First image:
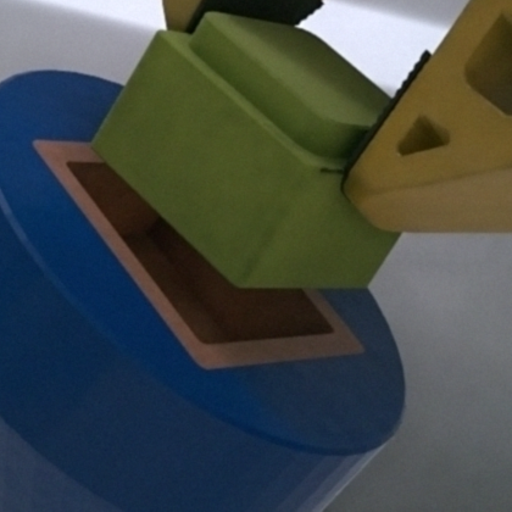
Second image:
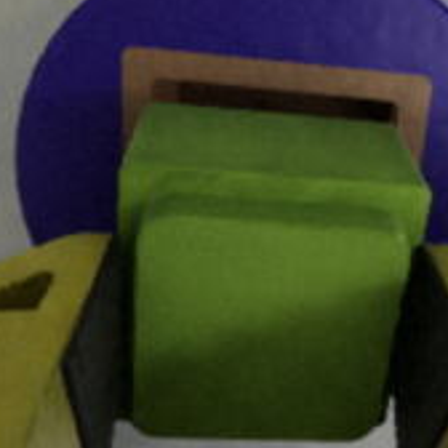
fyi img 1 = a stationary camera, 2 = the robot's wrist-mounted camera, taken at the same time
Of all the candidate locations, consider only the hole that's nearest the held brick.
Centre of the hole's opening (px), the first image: (203, 249)
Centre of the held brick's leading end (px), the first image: (230, 218)
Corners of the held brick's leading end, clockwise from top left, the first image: (86, 144), (225, 157), (369, 289), (235, 288)
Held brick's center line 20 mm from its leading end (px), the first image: (303, 99)
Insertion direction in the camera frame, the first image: [-0.59, 0.71, 0.38]
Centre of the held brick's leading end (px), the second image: (261, 223)
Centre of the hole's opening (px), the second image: (267, 202)
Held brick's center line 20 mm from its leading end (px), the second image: (265, 315)
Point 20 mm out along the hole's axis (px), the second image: (243, 279)
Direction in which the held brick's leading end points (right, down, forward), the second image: [-0.10, -0.36, 0.93]
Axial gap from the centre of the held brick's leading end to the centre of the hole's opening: 6.1 mm
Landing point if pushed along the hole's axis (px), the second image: (267, 203)
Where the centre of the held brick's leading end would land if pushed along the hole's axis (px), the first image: (203, 248)
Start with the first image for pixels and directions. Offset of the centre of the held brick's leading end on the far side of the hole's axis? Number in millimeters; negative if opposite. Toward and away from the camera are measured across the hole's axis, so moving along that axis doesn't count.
0.2
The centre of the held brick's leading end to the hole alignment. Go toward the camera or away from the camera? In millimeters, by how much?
Toward, 0.2 mm
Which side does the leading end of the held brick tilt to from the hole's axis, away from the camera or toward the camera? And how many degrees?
Toward, 4°
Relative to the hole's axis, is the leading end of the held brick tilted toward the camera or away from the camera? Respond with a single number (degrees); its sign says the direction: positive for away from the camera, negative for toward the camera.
-4
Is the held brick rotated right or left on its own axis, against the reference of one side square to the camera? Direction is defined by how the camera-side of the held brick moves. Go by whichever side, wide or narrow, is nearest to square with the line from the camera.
Left
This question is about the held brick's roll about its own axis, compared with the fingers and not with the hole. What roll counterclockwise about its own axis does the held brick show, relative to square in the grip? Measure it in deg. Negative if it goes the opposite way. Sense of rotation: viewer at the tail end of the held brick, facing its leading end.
-1
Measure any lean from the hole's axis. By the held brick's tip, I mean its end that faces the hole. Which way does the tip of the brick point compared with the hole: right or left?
Right
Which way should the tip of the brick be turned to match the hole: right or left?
Left
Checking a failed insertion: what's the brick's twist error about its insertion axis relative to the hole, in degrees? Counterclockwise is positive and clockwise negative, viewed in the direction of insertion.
-3°
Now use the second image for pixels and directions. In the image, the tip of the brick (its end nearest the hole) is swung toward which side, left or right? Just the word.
left
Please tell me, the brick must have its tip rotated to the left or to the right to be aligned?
To the right.
